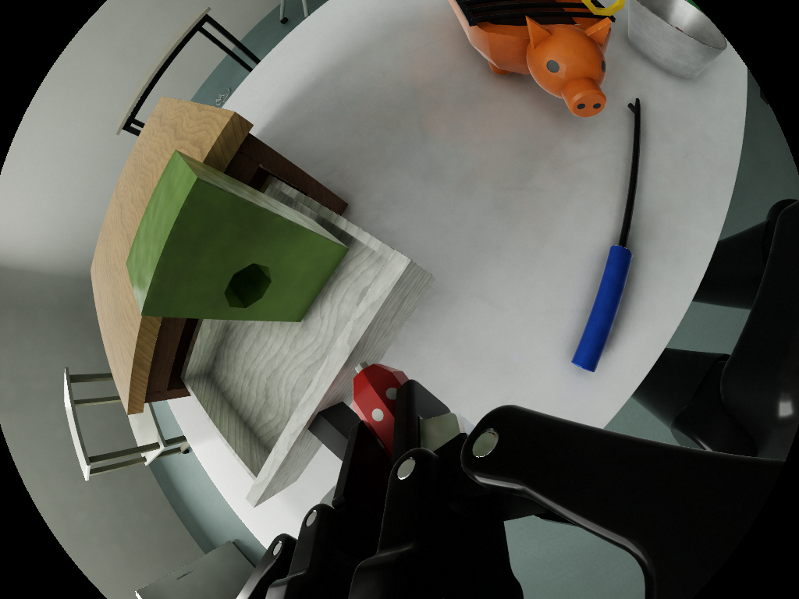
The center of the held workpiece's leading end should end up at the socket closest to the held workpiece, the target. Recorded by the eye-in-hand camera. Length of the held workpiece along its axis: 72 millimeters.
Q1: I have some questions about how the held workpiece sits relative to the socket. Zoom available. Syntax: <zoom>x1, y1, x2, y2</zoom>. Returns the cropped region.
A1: <zoom>150, 210, 460, 520</zoom>
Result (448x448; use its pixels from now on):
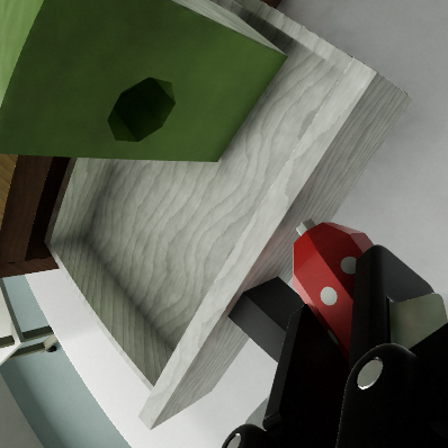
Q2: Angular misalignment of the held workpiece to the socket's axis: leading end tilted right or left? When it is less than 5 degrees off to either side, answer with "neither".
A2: right
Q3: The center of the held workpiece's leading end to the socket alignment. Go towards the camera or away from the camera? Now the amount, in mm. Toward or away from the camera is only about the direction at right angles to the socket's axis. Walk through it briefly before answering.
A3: Leading end at [304, 224], socket at [142, 111]
Gap along the axis ≈ 55.5 mm
Pushed straight in, it lands at [187, 106]
Its miss has a component of 26.7 px away from the camera
Scale that way ≈ 1.99 px/mm
Offset = 26.7 / 1.99 = 13.4 mm
Final answer: towards, 13.4 mm
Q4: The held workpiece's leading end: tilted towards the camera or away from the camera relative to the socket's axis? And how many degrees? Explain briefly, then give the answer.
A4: If it were straight, the held workpiece would be seen about 75° from end-on
It's seen about 69° from end-on
Its tail end leans 75 - 69 = 6° towards the camera, so its leading end points away from the camera
Final answer: away, 6 degrees
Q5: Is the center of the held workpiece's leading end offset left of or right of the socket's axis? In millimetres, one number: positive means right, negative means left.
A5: 11.9
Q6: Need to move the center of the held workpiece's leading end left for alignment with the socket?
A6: yes
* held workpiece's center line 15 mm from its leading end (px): [335, 268]
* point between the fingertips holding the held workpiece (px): [360, 301]
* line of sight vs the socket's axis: 49 degrees
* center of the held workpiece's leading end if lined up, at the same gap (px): [261, 247]
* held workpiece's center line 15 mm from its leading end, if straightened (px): [344, 261]
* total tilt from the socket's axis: 13 degrees
